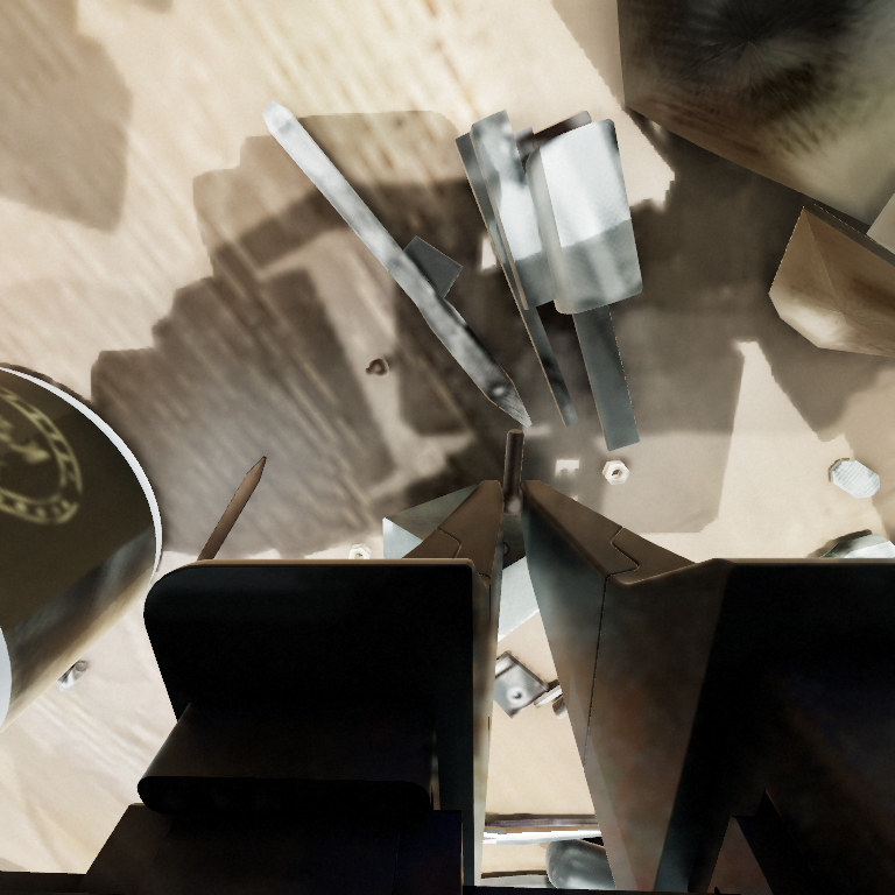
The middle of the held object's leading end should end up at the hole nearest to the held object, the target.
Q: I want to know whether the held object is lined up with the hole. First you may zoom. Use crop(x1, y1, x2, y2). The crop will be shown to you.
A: crop(420, 410, 600, 590)
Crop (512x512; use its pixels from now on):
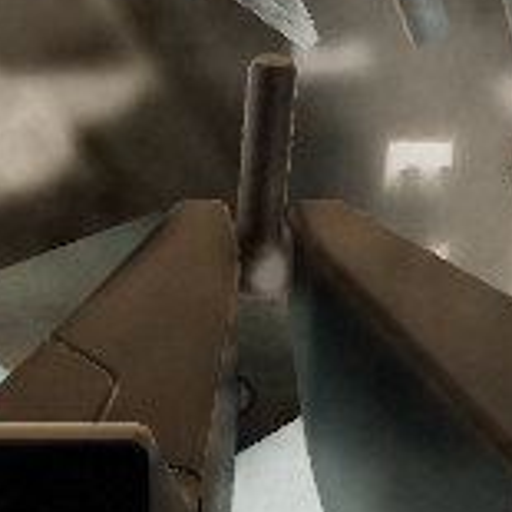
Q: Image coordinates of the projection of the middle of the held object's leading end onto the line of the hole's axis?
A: [210, 298]
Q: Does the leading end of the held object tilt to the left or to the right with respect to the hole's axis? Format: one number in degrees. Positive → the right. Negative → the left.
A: 0
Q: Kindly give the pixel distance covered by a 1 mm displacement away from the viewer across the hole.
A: 6.1
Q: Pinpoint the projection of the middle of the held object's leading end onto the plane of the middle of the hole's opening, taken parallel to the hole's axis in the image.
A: [247, 374]
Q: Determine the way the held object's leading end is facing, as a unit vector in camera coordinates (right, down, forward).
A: [-0.03, 0.94, 0.35]
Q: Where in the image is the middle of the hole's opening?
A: [203, 392]
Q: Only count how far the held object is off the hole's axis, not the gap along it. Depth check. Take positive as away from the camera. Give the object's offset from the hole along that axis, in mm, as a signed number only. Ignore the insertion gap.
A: +3.8
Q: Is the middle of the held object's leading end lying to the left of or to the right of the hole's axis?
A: right
